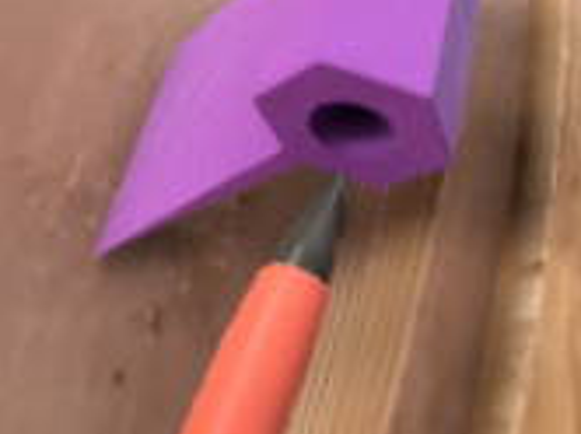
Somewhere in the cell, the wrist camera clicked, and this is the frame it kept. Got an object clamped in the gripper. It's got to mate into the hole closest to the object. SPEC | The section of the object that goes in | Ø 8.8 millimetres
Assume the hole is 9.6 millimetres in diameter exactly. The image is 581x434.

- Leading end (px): (343, 171)
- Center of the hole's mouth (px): (352, 130)
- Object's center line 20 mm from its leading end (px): (273, 336)
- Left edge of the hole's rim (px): (307, 118)
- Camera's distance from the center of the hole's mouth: 8.6 cm
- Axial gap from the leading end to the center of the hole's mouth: 0.0053 m
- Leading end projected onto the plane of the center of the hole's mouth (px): (353, 133)
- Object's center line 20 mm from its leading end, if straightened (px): (296, 339)
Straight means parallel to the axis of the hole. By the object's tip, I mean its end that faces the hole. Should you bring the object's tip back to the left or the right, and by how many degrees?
The left, 6°
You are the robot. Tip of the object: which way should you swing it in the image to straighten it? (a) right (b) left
b
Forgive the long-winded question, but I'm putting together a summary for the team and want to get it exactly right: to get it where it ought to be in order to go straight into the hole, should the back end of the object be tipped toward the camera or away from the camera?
Toward
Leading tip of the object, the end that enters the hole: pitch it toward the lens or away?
Away
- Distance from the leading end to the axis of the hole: 0.0004 m
